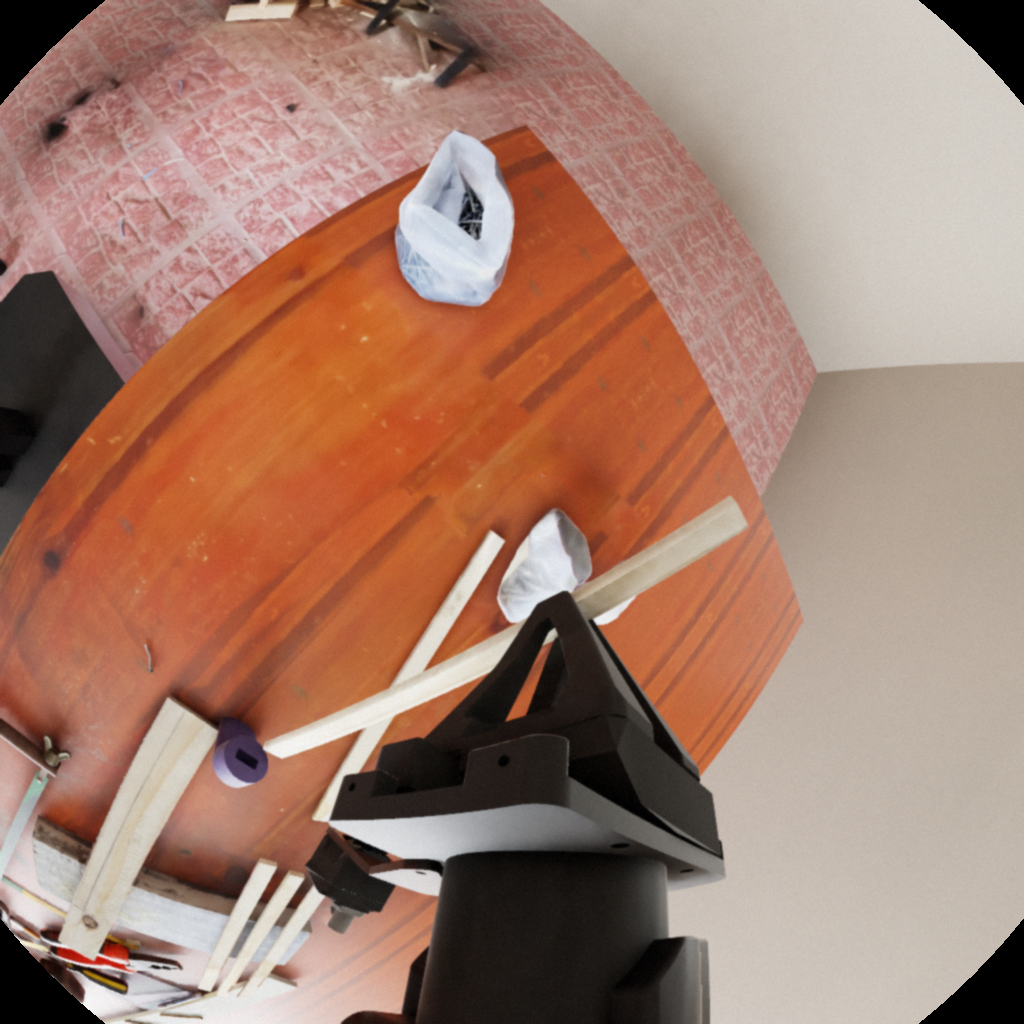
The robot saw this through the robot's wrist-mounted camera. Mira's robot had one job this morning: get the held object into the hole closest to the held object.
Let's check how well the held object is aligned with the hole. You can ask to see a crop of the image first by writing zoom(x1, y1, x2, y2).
zoom(210, 680, 320, 790)
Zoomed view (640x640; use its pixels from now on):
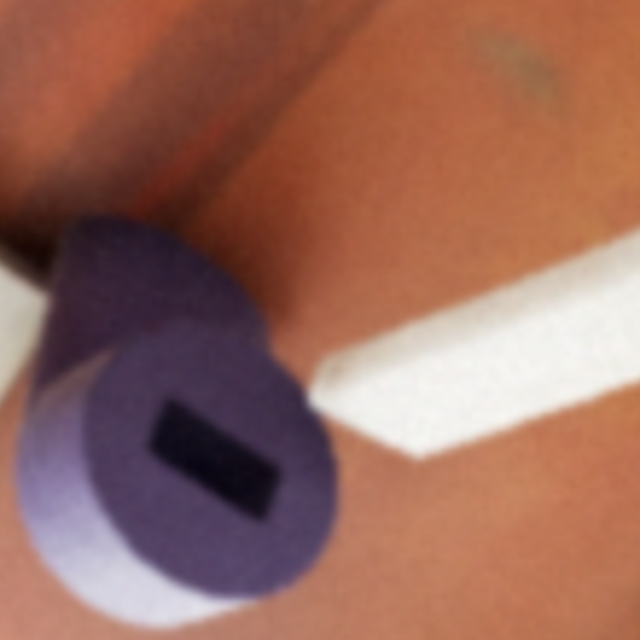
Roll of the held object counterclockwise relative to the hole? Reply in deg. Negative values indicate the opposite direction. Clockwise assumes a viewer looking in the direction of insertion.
6.7
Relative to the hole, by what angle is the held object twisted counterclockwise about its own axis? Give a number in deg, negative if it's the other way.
6.7
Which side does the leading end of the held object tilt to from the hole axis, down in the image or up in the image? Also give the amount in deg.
1.2 deg up
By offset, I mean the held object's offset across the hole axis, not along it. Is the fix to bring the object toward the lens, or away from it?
Toward the lens, 17 mm.
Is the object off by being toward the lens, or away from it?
Away from the lens, 17 mm.
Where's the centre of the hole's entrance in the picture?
(214, 460)
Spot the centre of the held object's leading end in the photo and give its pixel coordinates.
(366, 409)
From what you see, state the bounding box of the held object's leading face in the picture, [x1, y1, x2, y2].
[304, 357, 427, 460]
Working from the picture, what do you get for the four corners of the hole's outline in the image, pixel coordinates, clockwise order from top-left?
(167, 394), (284, 470), (262, 525), (143, 449)
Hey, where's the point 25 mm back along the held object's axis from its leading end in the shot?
(466, 370)
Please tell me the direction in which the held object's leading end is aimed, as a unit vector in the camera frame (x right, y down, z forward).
[-0.79, 0.52, 0.31]
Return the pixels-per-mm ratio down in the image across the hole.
8.7
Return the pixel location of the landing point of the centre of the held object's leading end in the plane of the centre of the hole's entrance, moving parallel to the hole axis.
(330, 425)
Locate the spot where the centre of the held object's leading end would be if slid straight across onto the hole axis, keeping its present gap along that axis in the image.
(249, 445)
